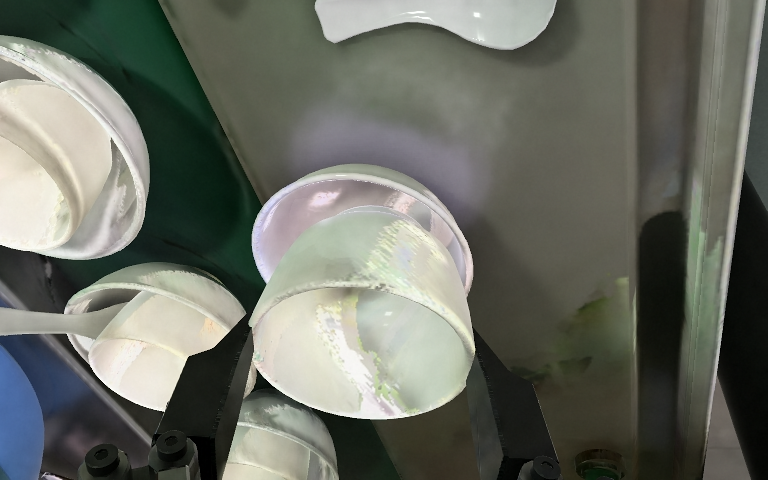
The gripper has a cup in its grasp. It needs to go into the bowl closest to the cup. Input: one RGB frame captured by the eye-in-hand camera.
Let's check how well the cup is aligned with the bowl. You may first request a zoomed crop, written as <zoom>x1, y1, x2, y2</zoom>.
<zoom>180, 40, 600, 460</zoom>
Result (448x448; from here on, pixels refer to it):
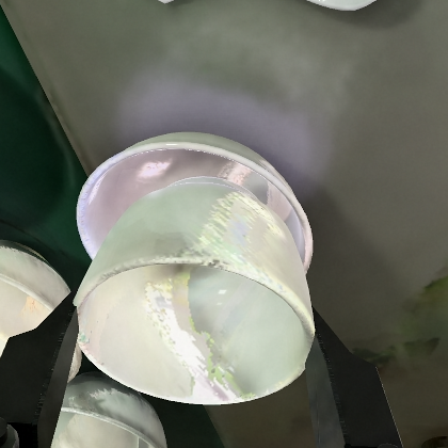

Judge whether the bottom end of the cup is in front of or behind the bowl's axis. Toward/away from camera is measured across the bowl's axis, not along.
In front

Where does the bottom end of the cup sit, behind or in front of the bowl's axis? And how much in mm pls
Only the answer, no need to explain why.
16 mm in front

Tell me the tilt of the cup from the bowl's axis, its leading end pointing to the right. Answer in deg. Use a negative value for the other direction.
-4

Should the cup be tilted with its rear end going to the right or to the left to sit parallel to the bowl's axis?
Left
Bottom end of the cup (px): [208, 222]
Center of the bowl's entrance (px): [191, 242]
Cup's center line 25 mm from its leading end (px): [201, 276]
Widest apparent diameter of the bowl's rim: 228 px
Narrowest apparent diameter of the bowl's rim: 160 px
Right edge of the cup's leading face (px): [267, 234]
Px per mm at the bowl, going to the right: 2.7
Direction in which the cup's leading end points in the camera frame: [0.09, -0.68, 0.73]
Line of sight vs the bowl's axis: 46°
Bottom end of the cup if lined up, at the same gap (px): [189, 250]
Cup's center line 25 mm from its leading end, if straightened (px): [195, 274]
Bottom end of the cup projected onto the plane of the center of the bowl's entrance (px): [210, 214]
